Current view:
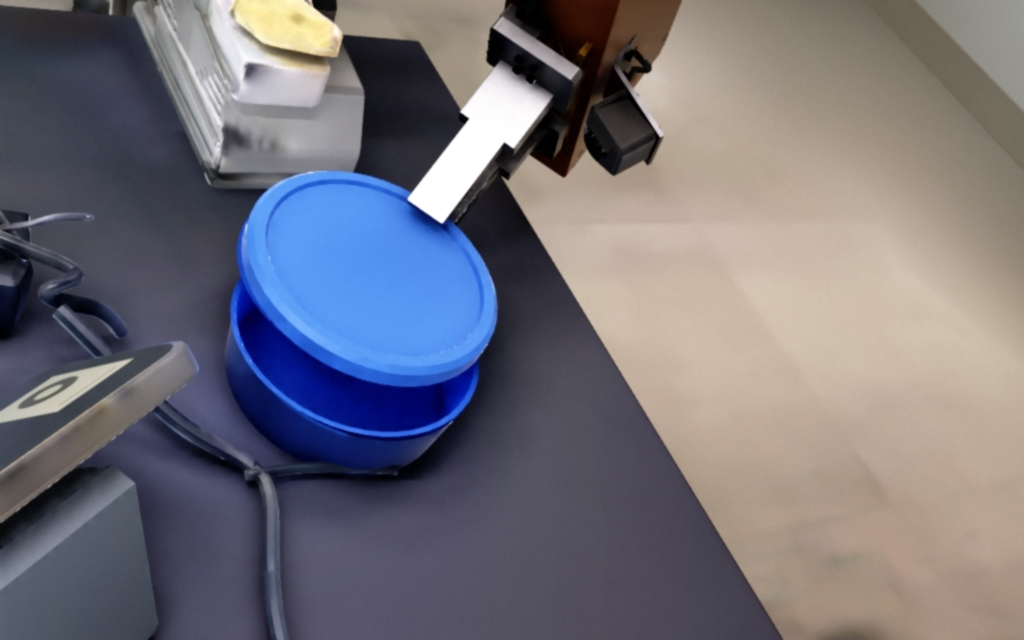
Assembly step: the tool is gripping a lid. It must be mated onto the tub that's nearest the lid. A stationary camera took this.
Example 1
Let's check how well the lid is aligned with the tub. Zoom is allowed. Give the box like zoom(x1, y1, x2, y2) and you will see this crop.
zoom(90, 20, 600, 530)
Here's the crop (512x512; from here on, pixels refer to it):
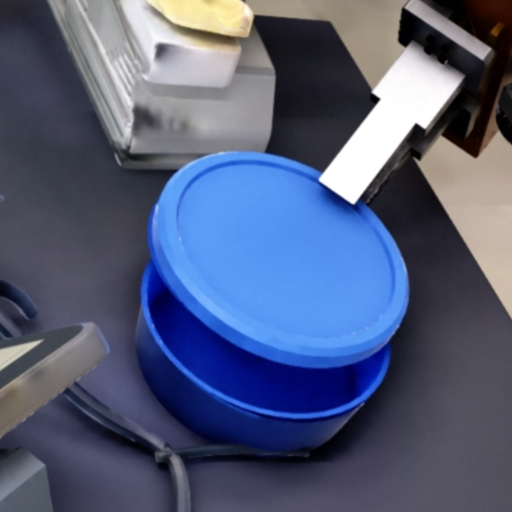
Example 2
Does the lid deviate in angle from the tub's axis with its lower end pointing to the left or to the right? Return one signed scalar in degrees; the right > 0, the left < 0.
0
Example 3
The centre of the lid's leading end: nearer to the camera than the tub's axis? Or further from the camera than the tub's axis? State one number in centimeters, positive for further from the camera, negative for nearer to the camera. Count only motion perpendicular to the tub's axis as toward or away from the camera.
2.04
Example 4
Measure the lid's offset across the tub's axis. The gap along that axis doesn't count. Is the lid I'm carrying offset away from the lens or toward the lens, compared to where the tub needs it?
It's offset away from the lens.
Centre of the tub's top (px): (269, 314)
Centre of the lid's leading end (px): (280, 260)
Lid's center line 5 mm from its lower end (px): (285, 250)
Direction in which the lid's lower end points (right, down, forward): [-0.40, 0.67, 0.63]
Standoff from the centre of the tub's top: 0.71 cm
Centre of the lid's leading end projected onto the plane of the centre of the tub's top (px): (274, 274)
